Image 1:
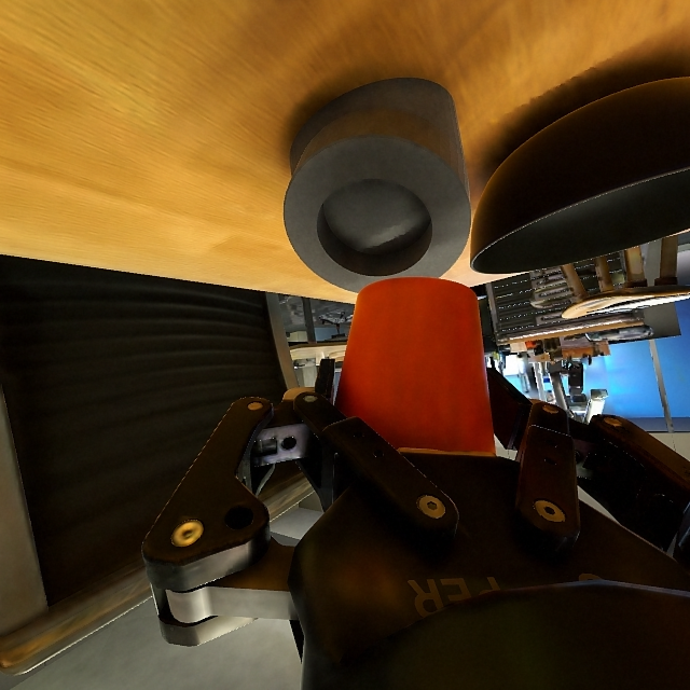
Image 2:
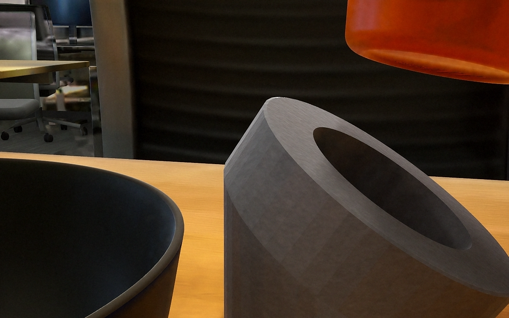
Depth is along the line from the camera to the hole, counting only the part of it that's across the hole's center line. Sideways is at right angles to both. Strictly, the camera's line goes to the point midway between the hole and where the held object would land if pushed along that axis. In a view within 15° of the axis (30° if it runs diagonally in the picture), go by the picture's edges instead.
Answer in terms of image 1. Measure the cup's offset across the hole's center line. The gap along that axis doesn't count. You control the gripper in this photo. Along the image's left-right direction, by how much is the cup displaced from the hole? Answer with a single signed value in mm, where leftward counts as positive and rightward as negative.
-26 mm
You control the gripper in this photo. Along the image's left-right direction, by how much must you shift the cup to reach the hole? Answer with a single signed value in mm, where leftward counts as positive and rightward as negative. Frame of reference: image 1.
+26 mm
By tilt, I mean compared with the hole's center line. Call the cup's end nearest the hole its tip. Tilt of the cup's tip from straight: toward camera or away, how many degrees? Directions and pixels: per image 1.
Toward, 26°
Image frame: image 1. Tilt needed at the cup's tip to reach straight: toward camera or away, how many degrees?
Away, 26°
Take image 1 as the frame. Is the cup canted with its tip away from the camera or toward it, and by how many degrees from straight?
Tip toward the camera, 26°
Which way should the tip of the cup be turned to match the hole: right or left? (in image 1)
Right
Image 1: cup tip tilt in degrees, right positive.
-3
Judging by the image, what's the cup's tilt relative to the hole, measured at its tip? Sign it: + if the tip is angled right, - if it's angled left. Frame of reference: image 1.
-3°
